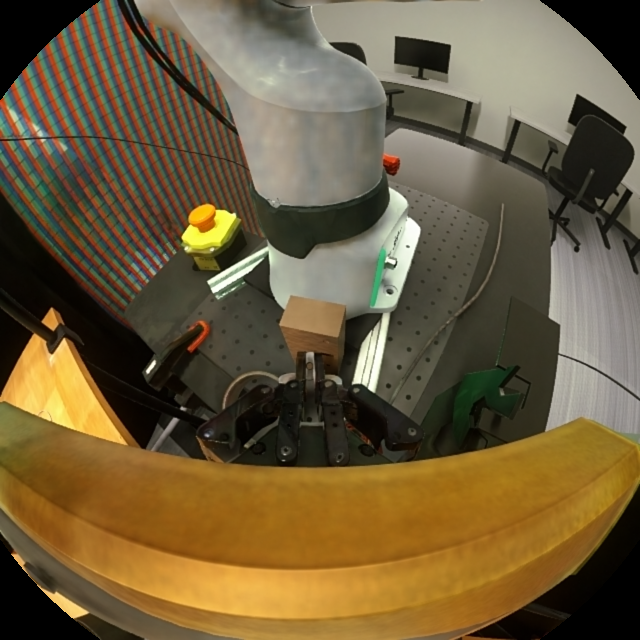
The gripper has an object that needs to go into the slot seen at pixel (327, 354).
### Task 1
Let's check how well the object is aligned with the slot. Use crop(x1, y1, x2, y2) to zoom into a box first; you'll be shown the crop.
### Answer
crop(270, 310, 370, 410)
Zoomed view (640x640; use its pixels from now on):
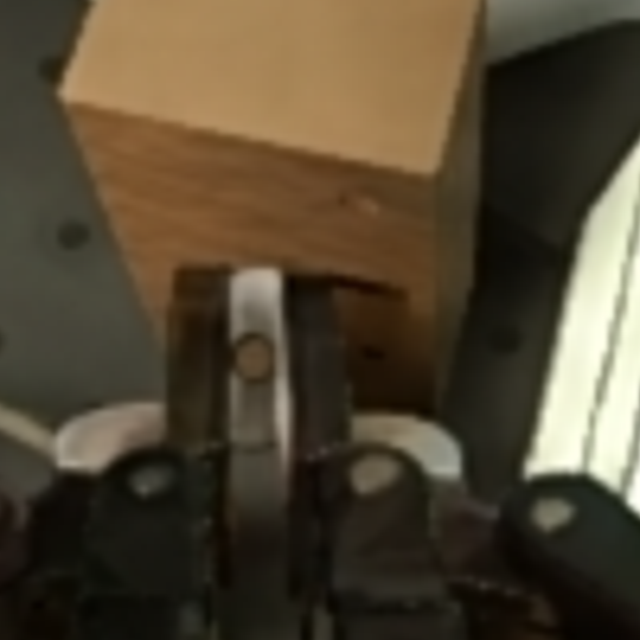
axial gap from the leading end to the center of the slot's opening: 7.2 mm
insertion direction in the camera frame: [0.25, -0.85, 0.47]

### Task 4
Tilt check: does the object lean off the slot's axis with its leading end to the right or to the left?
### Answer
left

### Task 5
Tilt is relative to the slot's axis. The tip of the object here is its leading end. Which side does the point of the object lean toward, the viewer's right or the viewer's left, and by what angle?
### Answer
The viewer's left, 14°

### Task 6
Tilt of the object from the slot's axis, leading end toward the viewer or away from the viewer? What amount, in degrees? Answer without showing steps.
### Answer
toward, 16 deg

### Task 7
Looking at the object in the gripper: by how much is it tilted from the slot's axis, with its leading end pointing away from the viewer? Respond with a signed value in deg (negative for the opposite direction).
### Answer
-16

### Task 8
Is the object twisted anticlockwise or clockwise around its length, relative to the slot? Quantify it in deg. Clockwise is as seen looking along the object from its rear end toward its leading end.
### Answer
Hard to tell from this view: probably between 22 deg clockwise and 18 deg anticlockwise. A closer look or another angle would help.
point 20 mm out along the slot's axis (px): (330, 419)
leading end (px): (257, 267)
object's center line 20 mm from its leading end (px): (252, 421)
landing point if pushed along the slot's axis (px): (272, 218)
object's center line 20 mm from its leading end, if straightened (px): (215, 409)

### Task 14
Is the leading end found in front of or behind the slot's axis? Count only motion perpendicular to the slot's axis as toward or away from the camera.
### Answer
in front
